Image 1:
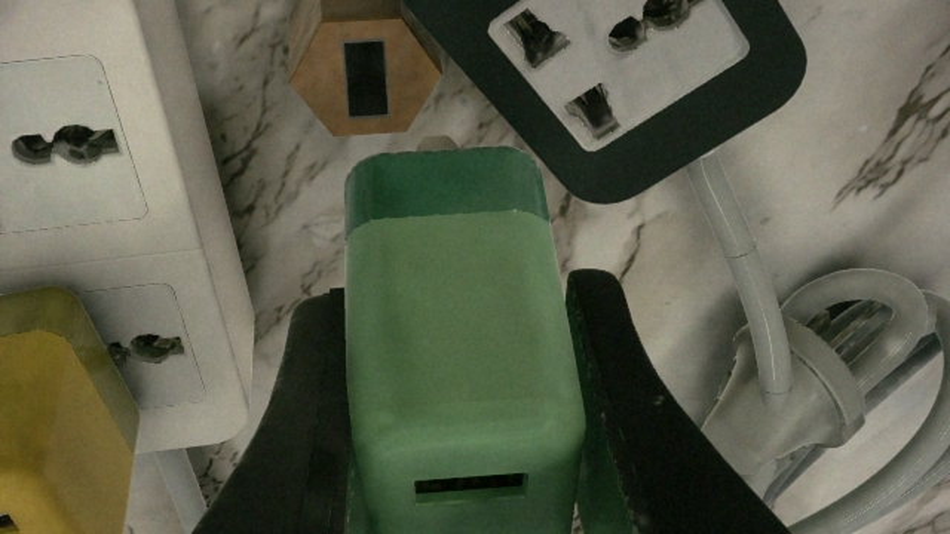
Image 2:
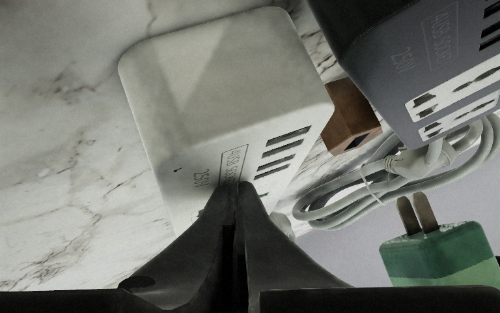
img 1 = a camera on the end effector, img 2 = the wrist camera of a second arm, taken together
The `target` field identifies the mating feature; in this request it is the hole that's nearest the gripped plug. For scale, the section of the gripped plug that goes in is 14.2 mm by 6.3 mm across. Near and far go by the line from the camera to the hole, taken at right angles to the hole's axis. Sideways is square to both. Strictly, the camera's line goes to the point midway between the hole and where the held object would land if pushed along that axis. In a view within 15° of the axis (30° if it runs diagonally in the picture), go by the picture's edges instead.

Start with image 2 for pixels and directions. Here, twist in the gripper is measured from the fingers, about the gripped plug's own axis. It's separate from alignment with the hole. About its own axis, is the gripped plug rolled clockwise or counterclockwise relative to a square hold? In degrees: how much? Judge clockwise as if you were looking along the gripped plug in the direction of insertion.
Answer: clockwise, 1 deg
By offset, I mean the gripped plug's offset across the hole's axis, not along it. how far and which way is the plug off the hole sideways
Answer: 8.8 mm right
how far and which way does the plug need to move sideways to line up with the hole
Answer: 8.8 mm left
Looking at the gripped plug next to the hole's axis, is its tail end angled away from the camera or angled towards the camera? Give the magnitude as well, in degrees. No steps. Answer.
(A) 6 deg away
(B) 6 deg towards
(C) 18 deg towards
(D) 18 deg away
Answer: A
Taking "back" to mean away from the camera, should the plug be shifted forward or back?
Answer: forward
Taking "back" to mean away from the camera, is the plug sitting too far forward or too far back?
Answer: too far back
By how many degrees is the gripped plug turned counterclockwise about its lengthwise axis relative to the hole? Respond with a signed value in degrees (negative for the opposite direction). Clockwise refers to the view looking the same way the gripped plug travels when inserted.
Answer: 1
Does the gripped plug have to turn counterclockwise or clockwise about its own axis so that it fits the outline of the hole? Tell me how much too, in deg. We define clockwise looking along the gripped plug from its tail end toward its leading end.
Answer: clockwise, 1 deg
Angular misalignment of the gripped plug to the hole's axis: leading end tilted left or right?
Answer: right
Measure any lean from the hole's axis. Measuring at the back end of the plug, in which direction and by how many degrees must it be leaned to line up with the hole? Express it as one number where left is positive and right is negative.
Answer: -5°
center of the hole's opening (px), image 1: x=366, y=79
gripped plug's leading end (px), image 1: x=437, y=168
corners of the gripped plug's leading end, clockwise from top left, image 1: x=418, y=135, x=453, y=133, x=454, y=199, x=421, y=201
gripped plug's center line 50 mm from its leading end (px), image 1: x=462, y=442
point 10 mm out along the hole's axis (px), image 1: x=368, y=111
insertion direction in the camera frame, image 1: [-0.11, -0.65, 0.75]
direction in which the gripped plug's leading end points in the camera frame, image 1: [-0.09, -0.75, 0.66]
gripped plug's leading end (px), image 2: x=408, y=194
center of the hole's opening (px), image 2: x=356, y=142
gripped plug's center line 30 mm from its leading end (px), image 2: x=437, y=266
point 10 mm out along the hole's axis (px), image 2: x=367, y=163
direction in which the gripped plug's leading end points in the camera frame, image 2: [-0.33, -0.93, 0.16]
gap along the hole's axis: 28.1 mm
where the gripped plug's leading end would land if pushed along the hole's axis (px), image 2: x=376, y=134
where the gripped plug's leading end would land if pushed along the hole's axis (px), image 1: x=423, y=74
